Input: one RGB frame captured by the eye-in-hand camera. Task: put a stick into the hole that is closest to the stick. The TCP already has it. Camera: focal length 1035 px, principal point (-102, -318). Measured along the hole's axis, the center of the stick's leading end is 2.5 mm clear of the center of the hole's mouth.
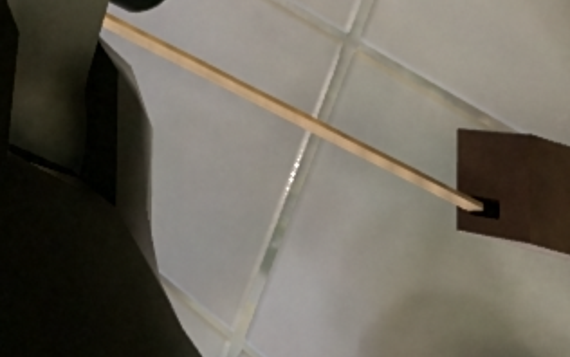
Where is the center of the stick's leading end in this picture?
(475, 207)

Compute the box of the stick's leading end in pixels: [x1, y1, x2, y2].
[465, 203, 485, 210]

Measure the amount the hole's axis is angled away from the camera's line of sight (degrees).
41

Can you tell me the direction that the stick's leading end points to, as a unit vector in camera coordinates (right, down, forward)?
[0.86, 0.48, 0.18]

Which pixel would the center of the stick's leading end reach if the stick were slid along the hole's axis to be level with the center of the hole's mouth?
(484, 209)

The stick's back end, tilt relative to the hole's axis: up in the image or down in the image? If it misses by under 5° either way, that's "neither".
up

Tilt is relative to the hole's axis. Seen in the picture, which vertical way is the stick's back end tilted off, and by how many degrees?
Up, 9°

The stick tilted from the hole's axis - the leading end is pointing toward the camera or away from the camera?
toward

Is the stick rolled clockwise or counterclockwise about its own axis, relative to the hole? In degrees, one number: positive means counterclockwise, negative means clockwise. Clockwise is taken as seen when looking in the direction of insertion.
8
